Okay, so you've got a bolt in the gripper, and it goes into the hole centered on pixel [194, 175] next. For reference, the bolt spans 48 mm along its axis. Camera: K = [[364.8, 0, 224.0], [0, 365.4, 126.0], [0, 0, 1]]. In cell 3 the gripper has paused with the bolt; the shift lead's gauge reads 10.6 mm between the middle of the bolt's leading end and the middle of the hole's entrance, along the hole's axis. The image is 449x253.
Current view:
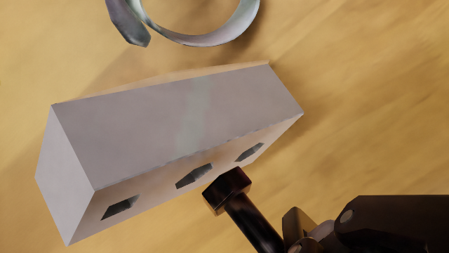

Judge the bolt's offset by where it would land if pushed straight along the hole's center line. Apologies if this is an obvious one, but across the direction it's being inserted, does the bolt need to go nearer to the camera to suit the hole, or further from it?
further
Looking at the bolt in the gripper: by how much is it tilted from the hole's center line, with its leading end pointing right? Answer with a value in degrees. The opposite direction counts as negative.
-6.4
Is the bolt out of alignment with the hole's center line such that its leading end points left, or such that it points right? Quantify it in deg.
Left, 6.4°
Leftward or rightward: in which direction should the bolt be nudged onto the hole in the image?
Leftward
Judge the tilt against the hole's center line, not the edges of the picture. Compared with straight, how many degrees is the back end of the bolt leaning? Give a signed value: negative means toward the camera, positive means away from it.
-4.5°
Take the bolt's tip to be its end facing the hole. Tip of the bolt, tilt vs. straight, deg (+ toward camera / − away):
-4.5°
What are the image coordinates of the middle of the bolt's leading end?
(219, 181)
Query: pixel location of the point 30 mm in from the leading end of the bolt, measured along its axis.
(264, 237)
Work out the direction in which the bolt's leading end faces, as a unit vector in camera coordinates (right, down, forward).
[-0.62, -0.71, 0.35]
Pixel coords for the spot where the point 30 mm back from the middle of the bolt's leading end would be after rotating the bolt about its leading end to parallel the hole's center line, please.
(257, 243)
